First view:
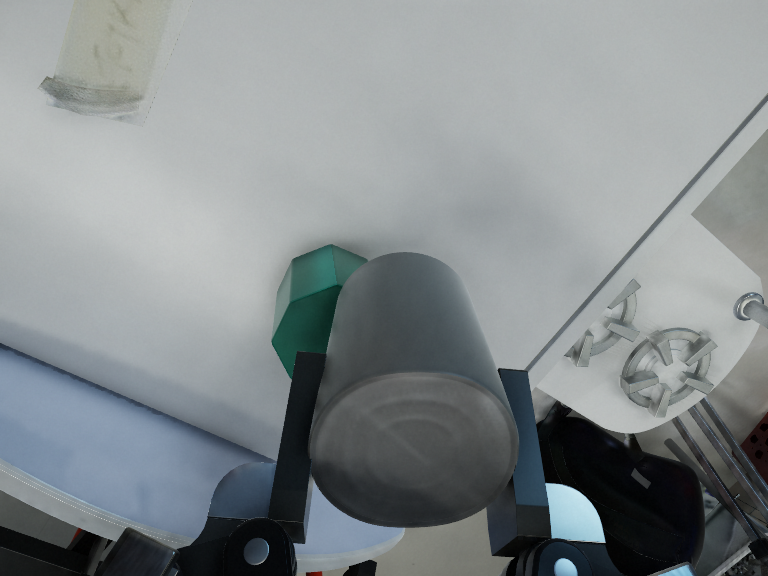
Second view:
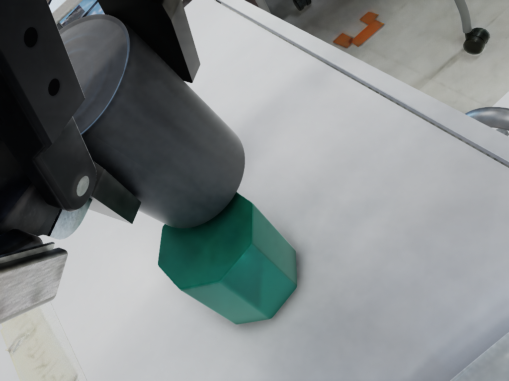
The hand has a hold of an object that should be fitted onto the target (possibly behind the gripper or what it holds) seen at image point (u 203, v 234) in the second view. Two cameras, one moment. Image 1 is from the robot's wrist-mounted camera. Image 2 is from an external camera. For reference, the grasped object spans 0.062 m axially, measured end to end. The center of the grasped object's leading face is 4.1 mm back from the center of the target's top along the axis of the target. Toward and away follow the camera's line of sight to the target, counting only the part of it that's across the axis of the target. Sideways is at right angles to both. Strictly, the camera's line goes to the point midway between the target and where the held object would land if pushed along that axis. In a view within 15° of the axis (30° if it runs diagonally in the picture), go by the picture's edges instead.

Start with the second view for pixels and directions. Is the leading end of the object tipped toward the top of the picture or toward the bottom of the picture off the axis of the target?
Up
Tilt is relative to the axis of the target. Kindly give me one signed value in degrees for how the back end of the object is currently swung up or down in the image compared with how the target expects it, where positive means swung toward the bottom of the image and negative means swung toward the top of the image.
+6°
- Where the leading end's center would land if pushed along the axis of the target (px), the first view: (401, 308)
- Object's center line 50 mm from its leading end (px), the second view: (98, 104)
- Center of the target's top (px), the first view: (334, 341)
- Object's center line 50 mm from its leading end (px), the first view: (410, 419)
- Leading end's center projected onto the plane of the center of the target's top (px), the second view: (201, 180)
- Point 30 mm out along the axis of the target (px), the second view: (151, 190)
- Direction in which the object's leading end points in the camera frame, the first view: [0.00, -0.43, 0.90]
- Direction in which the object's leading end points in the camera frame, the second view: [0.45, 0.37, 0.81]
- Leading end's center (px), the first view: (403, 313)
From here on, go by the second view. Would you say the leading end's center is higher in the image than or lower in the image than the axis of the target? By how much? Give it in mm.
Higher, 14 mm
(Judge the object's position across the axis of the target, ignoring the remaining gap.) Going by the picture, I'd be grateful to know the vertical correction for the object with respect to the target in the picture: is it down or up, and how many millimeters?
Down, 14 mm
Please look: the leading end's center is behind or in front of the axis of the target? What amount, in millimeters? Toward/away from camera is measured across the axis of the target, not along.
Behind, 20 mm
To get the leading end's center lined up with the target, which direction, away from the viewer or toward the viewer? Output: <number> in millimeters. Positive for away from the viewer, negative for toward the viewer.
-20
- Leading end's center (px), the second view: (195, 174)
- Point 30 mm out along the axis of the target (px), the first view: (341, 396)
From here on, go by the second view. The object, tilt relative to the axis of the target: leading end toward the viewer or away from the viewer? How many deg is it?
Away, 6°
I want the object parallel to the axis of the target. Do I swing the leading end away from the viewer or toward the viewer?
Toward
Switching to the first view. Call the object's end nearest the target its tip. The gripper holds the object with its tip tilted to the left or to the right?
The tip is tilted to the right.
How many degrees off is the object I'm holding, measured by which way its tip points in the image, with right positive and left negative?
9°
